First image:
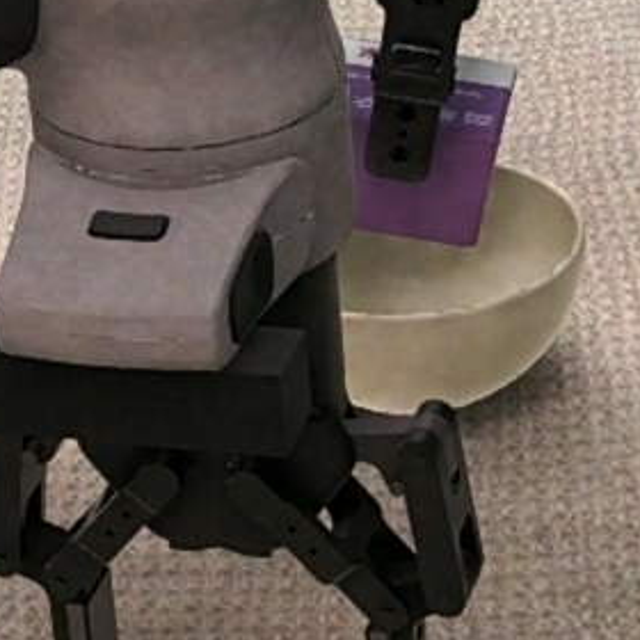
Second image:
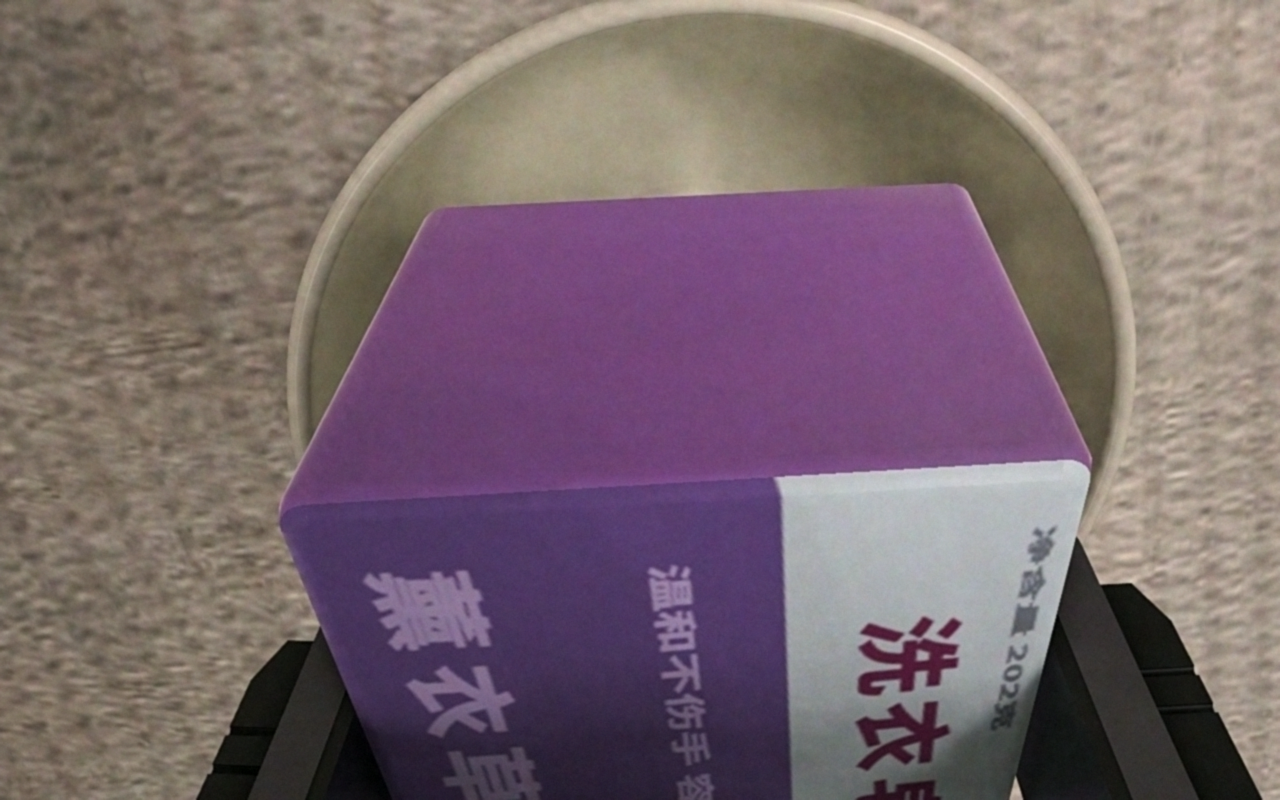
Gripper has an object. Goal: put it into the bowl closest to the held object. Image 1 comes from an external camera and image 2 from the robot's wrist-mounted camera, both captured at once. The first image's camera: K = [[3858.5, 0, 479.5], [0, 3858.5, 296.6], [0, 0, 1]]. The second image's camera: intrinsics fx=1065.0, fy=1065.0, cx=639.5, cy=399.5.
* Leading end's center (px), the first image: (382,196)
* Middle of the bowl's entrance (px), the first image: (409,232)
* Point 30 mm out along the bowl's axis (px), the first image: (403,154)
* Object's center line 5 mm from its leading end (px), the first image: (384,183)
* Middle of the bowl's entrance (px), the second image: (711,437)
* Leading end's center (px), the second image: (707,434)
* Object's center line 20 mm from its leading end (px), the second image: (724,546)
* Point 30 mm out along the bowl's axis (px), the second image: (727,554)
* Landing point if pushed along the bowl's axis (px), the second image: (700,386)
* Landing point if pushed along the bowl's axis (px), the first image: (385,234)
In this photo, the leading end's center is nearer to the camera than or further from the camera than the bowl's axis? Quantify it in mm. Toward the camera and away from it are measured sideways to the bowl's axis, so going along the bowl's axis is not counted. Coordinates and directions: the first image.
0.2 mm nearer
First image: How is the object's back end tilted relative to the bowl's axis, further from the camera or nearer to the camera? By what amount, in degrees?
0.1° further
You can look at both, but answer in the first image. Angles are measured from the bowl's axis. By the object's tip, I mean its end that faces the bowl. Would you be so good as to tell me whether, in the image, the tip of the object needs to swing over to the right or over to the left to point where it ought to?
It needs to swing 12.3° over to the right.
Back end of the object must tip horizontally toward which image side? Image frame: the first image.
Left
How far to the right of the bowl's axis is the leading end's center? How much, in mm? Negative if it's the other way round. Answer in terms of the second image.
-0.4
